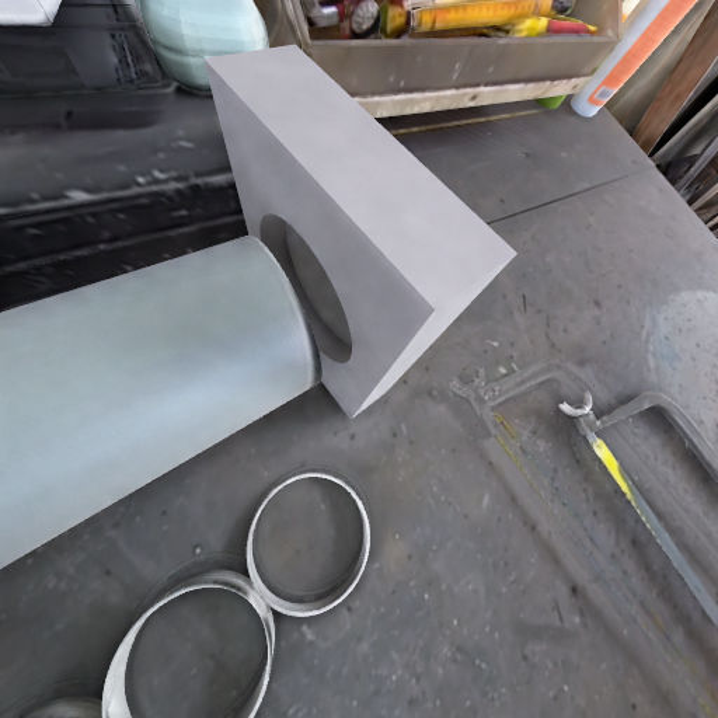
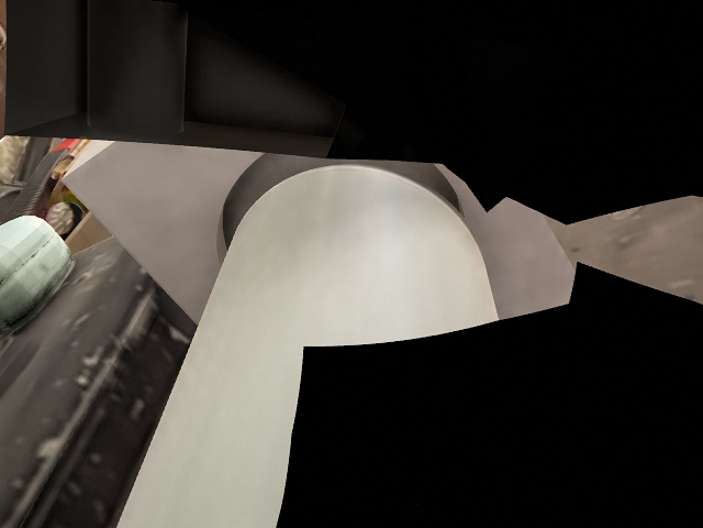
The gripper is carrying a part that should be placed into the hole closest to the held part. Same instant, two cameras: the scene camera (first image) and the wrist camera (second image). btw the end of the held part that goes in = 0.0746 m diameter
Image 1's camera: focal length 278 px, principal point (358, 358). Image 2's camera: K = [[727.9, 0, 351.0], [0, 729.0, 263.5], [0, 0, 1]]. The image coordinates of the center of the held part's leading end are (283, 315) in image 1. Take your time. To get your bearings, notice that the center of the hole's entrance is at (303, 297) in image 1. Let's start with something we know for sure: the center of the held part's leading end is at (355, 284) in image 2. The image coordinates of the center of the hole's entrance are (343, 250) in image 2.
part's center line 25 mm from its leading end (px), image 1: (232, 338)
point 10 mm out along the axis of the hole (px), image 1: (285, 307)
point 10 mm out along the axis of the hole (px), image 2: (343, 267)
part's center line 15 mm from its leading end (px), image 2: (353, 313)
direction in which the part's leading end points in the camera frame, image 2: [0.04, -0.48, 0.87]
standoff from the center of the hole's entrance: 12 mm
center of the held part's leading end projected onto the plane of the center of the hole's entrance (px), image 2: (353, 264)
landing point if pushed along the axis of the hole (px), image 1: (304, 304)
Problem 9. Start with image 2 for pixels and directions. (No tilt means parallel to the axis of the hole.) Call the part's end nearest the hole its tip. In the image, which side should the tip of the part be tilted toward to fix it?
Left
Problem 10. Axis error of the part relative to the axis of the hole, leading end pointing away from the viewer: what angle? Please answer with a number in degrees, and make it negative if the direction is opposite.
+0.8
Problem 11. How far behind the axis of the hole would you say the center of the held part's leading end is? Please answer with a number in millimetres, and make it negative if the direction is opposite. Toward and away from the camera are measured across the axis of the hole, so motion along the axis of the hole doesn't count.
+5
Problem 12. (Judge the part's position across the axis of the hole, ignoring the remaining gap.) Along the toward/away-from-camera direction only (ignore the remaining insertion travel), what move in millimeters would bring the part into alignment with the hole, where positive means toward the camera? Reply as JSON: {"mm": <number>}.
{"mm": 5}
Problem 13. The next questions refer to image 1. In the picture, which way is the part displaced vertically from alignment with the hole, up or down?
Down
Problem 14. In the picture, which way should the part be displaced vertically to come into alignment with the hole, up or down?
Up
